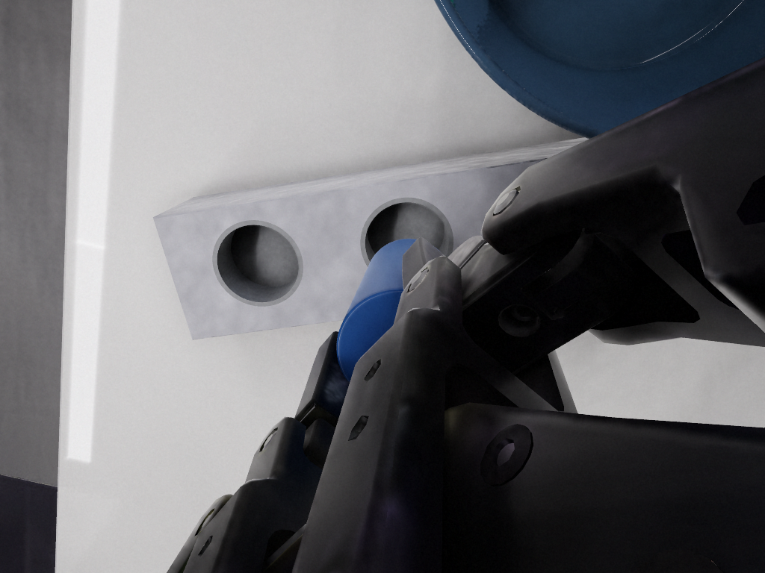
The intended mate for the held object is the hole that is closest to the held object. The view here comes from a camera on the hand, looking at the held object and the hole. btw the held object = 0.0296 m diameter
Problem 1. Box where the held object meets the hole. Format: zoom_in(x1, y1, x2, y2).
zoom_in(340, 160, 510, 330)
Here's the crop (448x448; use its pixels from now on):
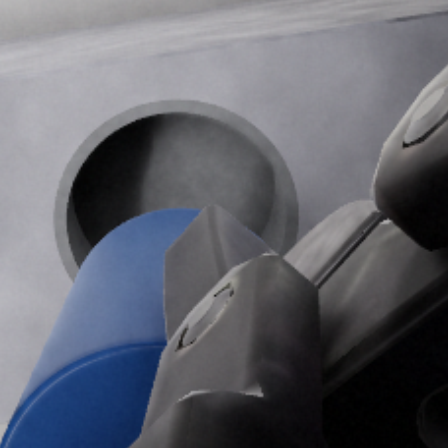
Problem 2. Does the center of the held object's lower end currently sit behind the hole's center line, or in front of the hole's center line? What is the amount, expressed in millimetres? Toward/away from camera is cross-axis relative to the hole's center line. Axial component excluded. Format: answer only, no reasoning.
behind, 6.9 mm
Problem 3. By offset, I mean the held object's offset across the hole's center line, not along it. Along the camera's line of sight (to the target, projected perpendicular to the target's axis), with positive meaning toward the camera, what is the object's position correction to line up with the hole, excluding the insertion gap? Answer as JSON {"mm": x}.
{"mm": 6.9}
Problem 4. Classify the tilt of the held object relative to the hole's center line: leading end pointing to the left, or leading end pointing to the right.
right
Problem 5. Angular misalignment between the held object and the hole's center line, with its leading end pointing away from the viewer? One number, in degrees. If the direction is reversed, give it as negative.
+5
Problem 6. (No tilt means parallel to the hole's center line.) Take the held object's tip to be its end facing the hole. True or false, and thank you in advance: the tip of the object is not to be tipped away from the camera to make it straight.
True
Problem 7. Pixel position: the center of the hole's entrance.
(175, 221)
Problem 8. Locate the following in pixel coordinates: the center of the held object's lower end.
(181, 318)
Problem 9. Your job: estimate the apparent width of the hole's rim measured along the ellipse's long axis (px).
220 px
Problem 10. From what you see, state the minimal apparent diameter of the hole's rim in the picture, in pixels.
210 px
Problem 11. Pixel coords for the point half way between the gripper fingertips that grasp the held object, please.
(152, 412)
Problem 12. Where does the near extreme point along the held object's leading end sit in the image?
(172, 207)
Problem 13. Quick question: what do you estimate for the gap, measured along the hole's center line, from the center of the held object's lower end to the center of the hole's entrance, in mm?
21.7 mm
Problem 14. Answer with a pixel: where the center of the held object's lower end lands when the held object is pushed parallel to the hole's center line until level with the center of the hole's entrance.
(177, 266)
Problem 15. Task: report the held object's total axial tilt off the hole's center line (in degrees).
6 degrees
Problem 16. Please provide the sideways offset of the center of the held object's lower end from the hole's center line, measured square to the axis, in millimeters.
6.9 mm
